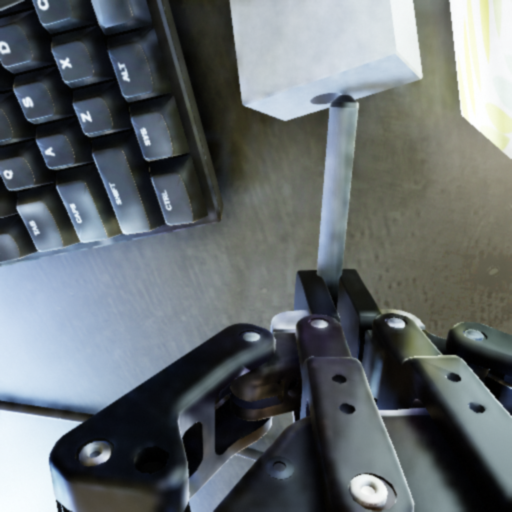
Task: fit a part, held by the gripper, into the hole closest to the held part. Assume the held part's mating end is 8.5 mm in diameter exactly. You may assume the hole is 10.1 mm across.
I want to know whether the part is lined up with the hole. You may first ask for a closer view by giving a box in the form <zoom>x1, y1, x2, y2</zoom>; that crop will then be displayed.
<zoom>280, 30, 420, 170</zoom>
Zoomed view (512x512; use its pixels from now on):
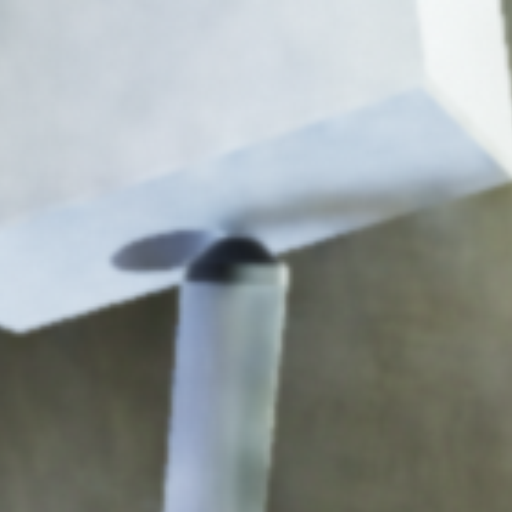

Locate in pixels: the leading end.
[238, 234]

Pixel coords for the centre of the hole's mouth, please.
[169, 251]

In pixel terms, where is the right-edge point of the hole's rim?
[229, 240]

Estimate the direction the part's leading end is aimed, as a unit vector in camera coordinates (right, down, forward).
[0.03, -0.94, -0.34]

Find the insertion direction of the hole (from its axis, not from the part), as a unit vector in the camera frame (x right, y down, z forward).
[-0.12, -0.99, 0.02]

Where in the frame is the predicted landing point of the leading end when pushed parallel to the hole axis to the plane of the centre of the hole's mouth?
[236, 217]

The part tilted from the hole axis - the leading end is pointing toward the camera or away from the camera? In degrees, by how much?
Toward, 19°

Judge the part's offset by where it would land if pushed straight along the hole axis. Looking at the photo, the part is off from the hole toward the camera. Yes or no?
Yes

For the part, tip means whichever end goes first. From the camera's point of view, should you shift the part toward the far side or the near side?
The far side

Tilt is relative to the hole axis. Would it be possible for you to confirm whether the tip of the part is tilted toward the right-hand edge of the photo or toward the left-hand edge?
It is tilted toward the right-hand edge.

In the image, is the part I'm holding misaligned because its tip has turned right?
Yes

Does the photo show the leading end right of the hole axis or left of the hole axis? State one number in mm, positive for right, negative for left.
5.7

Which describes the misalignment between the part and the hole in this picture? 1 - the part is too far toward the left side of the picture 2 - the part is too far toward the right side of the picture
2

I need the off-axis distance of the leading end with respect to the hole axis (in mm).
8.0 mm
